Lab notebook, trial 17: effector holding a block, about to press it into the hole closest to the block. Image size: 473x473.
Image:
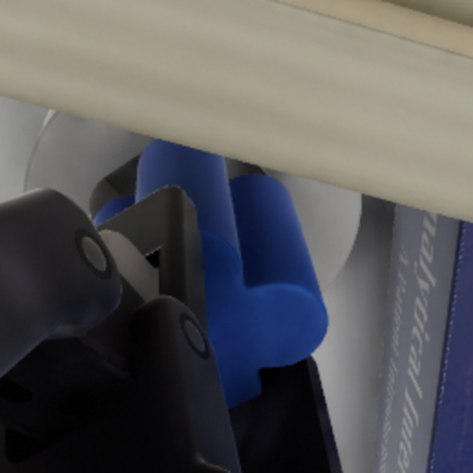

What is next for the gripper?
Turn the block 19° clockwise, as seen from its tail end. Then guide it straight in.

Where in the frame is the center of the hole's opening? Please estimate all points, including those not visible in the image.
(191, 215)

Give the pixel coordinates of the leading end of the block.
(191, 220)

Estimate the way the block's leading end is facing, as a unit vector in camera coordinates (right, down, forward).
[0.01, -0.48, 0.88]

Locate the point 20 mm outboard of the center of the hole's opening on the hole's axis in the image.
(192, 263)

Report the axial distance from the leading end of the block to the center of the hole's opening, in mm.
3.3 mm

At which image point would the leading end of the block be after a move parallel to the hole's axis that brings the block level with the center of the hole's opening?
(191, 213)

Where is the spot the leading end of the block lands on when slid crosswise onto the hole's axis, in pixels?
(191, 222)
